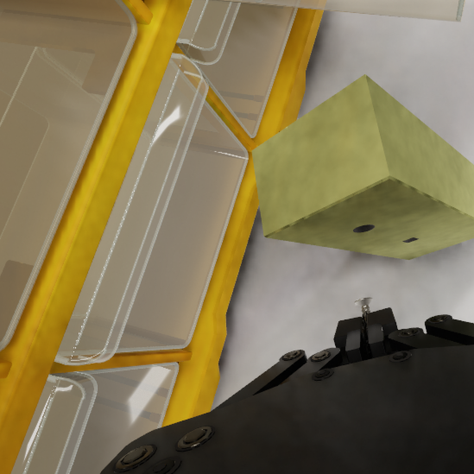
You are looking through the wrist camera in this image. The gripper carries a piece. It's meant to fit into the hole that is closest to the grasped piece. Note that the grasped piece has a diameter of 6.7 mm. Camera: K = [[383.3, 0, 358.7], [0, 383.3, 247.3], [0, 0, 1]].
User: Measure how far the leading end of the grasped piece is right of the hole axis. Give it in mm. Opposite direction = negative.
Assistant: -5.6
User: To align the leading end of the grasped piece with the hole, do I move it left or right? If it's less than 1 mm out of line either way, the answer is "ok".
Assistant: Right
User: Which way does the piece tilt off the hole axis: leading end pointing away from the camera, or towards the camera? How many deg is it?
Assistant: Away, 6°
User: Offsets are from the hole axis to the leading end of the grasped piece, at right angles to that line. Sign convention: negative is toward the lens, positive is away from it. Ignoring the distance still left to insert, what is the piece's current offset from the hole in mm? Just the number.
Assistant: -2.8
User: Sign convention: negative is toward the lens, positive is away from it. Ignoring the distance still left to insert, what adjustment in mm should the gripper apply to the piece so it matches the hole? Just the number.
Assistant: 2.8
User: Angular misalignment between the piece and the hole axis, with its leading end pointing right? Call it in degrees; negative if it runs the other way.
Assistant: -1
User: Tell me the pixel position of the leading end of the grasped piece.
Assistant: (363, 300)
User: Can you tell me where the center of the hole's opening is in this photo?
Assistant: (364, 228)
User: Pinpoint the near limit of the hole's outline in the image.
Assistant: (363, 225)
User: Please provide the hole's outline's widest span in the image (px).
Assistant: 21 px
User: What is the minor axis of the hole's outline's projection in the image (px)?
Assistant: 6 px
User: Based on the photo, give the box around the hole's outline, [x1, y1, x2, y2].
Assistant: [353, 224, 374, 232]
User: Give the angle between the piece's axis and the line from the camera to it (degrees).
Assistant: 77°
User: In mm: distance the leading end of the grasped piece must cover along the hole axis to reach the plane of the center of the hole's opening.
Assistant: 27.0 mm
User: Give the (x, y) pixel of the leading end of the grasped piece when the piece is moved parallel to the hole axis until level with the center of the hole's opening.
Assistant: (349, 229)
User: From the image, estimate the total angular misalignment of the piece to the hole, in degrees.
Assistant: 6°
